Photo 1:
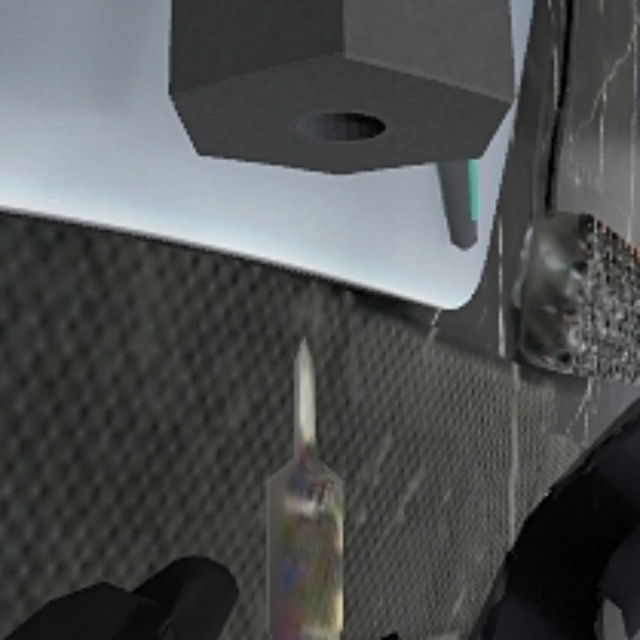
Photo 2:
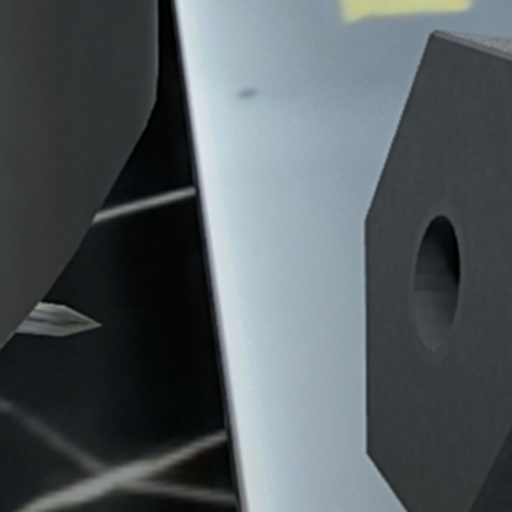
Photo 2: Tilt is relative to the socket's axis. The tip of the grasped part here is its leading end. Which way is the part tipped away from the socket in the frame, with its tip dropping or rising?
dropping

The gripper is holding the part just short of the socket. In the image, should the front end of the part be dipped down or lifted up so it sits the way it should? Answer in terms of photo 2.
up

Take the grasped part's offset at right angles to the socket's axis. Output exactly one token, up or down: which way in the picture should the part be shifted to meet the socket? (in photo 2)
up

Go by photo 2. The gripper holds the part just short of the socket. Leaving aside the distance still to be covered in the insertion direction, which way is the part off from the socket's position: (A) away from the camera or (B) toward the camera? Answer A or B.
A
